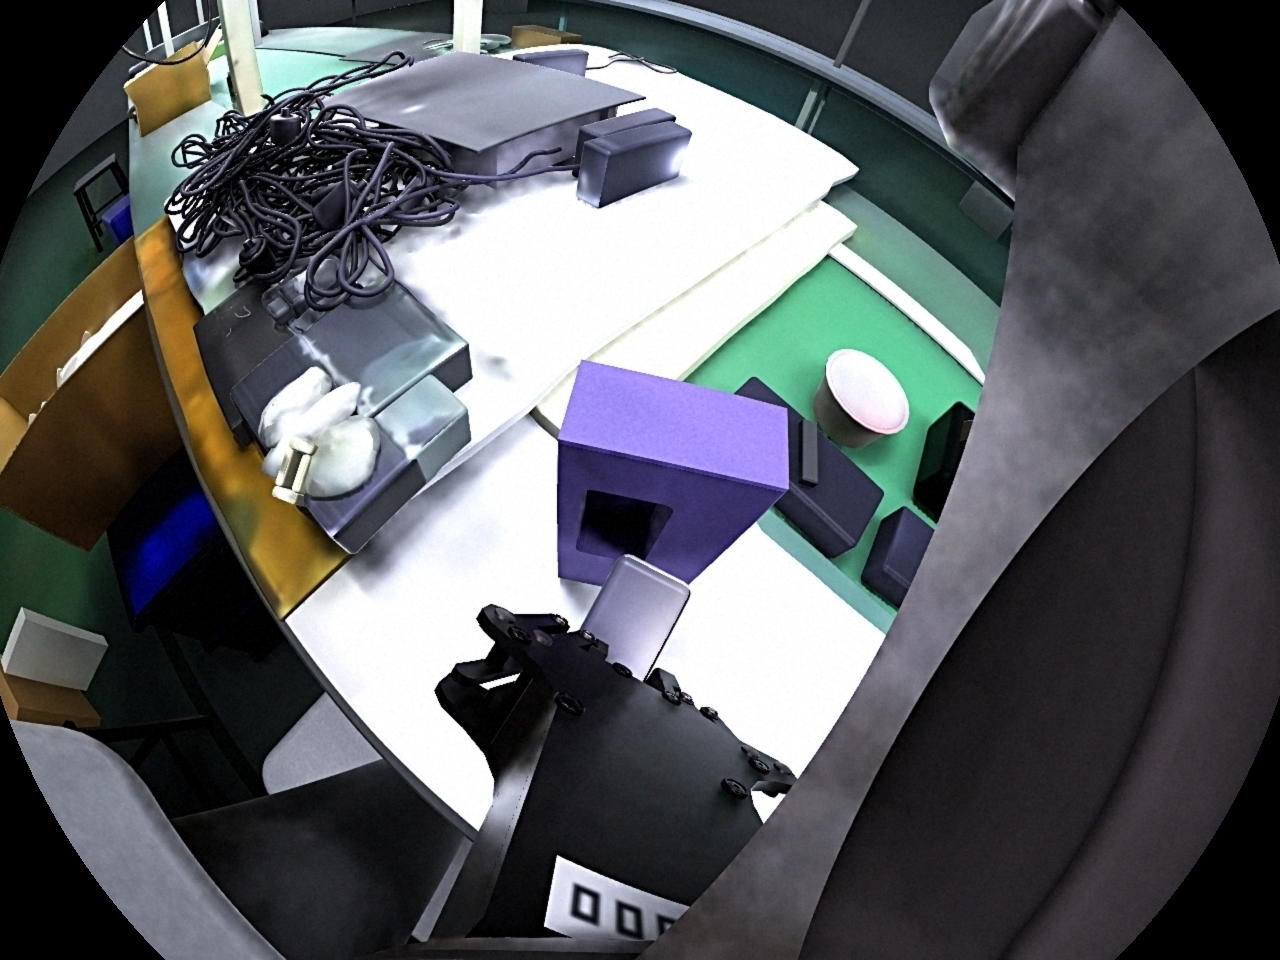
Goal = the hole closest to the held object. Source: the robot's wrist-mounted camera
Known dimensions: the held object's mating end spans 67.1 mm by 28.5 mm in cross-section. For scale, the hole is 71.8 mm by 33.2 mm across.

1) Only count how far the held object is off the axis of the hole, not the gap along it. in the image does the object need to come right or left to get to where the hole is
left

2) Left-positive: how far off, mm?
-16.4 mm

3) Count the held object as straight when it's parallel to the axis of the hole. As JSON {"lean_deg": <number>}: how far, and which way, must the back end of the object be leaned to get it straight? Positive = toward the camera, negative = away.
{"lean_deg": 14.1}

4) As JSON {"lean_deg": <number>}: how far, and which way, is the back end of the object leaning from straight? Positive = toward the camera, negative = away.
{"lean_deg": -14.1}

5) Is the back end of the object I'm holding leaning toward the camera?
No.

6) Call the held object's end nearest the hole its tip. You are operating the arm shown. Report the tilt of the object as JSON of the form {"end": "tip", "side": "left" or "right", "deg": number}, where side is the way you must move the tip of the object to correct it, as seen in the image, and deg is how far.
{"end": "tip", "side": "left", "deg": 18.3}
